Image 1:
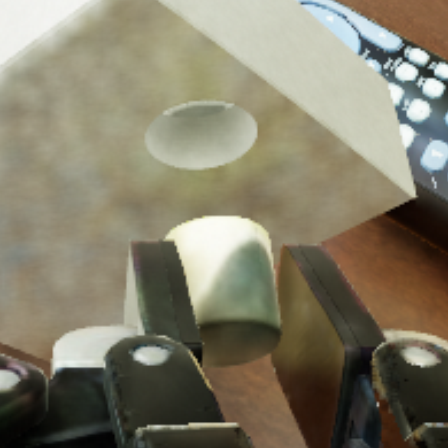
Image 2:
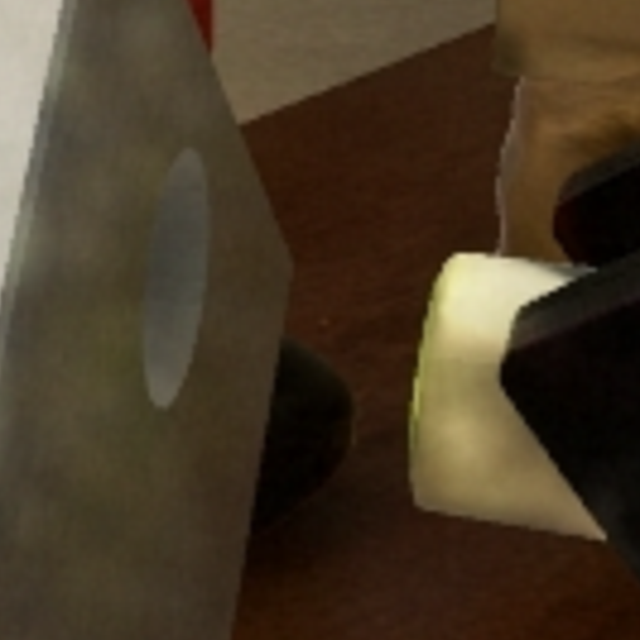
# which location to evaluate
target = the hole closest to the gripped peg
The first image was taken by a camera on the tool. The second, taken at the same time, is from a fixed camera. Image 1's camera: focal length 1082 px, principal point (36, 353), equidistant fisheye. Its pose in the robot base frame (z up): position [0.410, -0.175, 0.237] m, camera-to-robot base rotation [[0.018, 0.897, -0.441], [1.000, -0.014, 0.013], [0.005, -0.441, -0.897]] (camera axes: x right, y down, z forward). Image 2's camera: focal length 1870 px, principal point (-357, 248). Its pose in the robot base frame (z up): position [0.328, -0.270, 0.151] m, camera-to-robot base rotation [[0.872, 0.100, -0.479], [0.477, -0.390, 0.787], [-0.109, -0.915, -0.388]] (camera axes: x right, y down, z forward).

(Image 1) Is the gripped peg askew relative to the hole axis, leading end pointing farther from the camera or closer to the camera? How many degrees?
1.3° closer

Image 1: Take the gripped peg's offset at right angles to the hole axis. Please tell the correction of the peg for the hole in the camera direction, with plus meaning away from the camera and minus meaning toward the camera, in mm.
-6.7 mm

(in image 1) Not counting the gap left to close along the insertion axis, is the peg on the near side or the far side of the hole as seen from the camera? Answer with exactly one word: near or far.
far

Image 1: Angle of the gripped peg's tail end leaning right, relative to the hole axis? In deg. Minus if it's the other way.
-0.1
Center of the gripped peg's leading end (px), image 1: (214, 241)
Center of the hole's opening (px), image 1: (201, 136)
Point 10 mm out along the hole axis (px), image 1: (207, 183)
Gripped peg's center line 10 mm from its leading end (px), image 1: (220, 293)
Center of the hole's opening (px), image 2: (177, 278)
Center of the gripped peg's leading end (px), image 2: (426, 379)
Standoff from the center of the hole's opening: 17.2 mm
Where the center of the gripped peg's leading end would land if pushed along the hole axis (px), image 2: (182, 348)
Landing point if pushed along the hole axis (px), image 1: (204, 158)

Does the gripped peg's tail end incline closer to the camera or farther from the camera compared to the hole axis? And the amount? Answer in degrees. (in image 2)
0.7° farther
